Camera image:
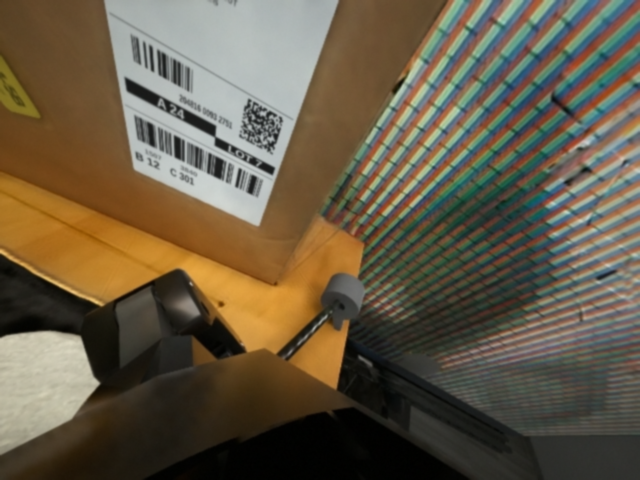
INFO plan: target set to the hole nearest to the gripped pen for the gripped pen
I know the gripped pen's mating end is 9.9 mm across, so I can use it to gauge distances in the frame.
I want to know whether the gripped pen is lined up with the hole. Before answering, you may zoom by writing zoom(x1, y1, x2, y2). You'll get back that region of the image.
zoom(290, 260, 390, 360)
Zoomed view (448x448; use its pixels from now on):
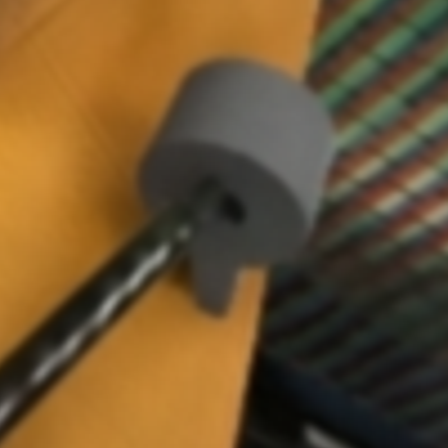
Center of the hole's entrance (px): (219, 206)
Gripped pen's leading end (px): (215, 187)
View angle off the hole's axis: 53°
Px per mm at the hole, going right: 4.3
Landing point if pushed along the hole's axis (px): (217, 182)
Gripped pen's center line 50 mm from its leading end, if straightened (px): (132, 386)
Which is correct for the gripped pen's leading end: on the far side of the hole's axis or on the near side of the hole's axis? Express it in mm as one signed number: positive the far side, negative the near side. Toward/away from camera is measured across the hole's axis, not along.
-8.1
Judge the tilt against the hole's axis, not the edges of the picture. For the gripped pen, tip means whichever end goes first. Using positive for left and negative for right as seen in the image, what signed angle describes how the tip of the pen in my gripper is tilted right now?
-17°
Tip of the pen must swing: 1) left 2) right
1
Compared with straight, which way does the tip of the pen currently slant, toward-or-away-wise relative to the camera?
Away from the camera
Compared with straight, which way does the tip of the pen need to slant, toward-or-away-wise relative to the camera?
Toward the camera
